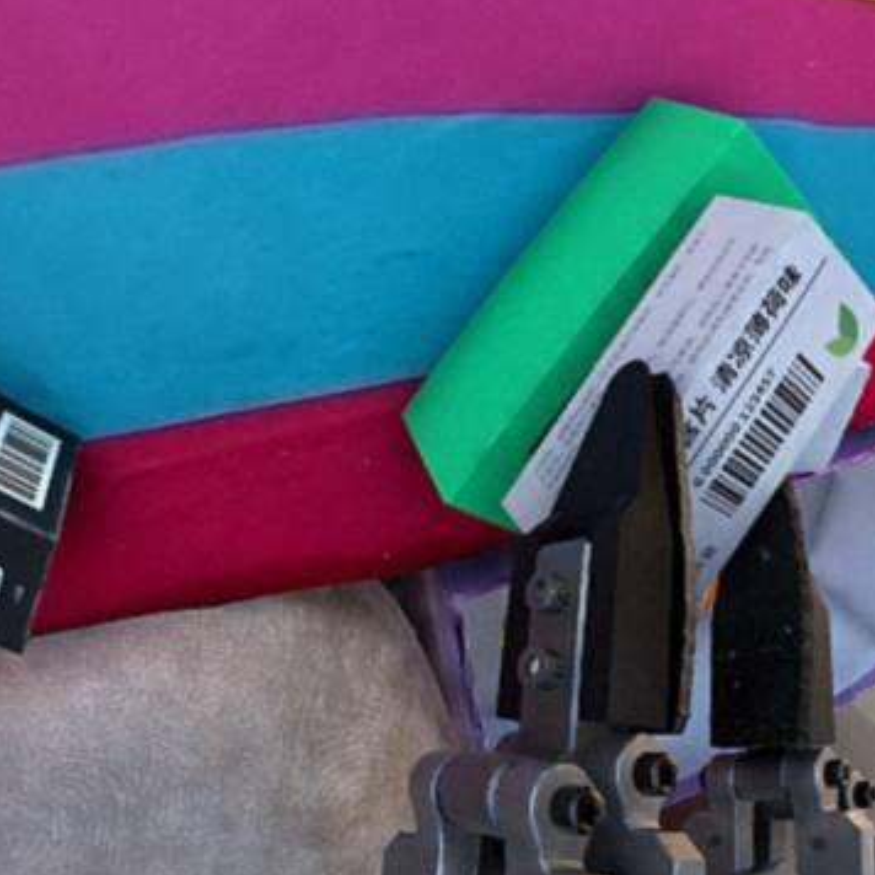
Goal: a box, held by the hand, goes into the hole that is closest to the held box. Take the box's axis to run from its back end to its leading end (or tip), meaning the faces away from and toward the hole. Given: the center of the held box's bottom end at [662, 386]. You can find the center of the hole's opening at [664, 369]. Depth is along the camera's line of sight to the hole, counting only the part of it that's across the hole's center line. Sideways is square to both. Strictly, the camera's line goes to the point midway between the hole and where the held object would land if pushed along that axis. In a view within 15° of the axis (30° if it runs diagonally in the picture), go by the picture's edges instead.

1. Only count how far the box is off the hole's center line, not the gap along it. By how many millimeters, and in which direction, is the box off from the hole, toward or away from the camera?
11.4 mm toward the camera
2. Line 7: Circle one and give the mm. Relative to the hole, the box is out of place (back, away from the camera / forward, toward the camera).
Forward, toward the camera, 11.4 mm
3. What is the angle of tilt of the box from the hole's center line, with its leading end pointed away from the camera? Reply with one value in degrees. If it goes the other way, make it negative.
+5
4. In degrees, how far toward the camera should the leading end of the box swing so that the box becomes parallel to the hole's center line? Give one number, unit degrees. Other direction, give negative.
+5
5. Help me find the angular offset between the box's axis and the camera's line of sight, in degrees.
39 deg
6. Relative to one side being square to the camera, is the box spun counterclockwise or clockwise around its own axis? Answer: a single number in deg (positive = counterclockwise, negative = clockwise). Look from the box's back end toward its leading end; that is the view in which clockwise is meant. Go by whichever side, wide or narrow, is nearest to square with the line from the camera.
-4
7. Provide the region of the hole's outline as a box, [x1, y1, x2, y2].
[514, 199, 796, 515]
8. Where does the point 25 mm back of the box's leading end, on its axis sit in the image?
[738, 432]
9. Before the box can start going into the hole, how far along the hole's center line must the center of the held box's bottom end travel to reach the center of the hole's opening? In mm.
14.6 mm
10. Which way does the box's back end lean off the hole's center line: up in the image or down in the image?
up
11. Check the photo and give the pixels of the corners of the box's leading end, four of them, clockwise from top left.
[714, 192], [799, 286], [616, 558], [498, 503]
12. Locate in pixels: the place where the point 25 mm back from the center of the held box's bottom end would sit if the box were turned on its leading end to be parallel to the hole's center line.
[736, 449]
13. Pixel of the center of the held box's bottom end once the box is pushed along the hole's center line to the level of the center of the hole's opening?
[626, 355]
